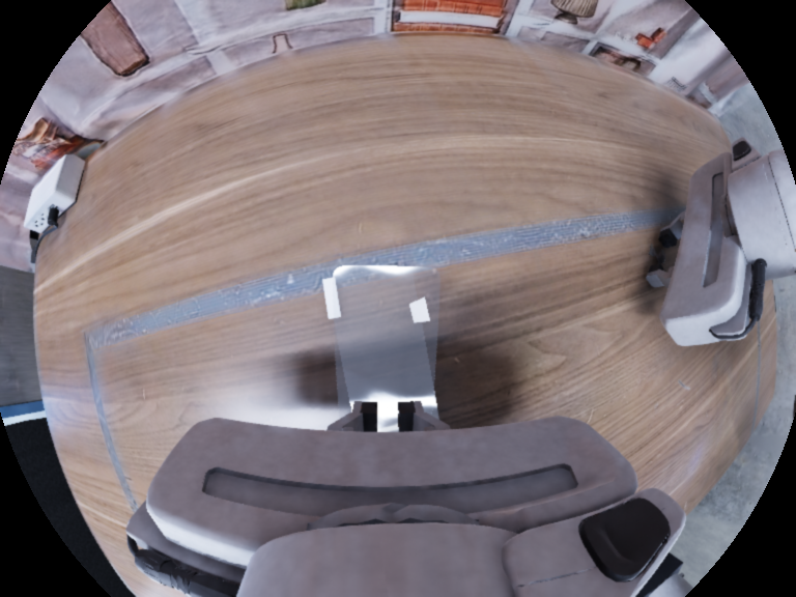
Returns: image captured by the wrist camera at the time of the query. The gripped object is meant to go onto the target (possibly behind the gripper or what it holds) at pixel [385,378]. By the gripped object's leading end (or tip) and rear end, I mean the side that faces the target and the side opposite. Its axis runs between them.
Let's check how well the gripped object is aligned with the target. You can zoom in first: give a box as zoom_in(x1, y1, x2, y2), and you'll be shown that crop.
zoom_in(100, 100, 540, 540)
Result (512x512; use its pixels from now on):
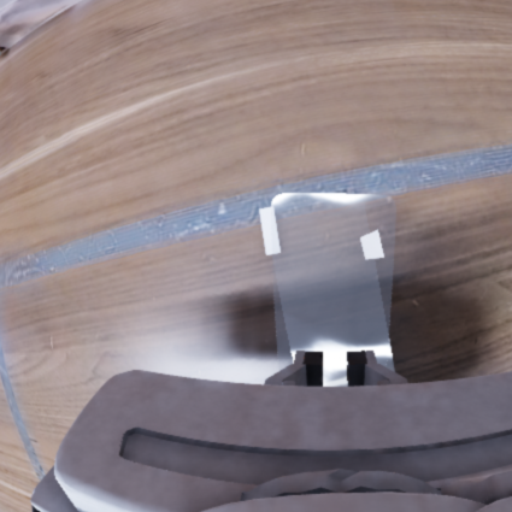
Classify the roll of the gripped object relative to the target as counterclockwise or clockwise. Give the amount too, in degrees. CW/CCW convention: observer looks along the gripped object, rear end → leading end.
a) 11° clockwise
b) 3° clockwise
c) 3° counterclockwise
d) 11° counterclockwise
a
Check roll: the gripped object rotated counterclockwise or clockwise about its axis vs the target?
Clockwise
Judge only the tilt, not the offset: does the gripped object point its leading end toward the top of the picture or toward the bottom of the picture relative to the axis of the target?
Up
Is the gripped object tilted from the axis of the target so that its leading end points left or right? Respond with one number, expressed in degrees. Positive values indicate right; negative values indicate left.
0
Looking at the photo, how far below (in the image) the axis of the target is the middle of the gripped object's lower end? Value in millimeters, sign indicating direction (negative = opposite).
3.6
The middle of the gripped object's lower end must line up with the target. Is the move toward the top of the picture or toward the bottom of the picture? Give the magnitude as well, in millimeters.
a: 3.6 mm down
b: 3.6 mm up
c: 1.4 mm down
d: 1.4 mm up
b
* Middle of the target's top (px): (332,324)
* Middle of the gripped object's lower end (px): (332,338)
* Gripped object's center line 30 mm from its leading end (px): (332,369)
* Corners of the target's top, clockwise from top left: (258,208), (362,190), (404,423), (306,441)
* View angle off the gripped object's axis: 29°
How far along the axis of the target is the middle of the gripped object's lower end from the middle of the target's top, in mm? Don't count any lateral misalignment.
Can't tell exactly when looking along the axis: probably 4 to 25 mm. A look from the side would settle it.
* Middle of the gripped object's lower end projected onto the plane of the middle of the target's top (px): (332,330)
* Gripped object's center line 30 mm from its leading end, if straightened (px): (332,353)
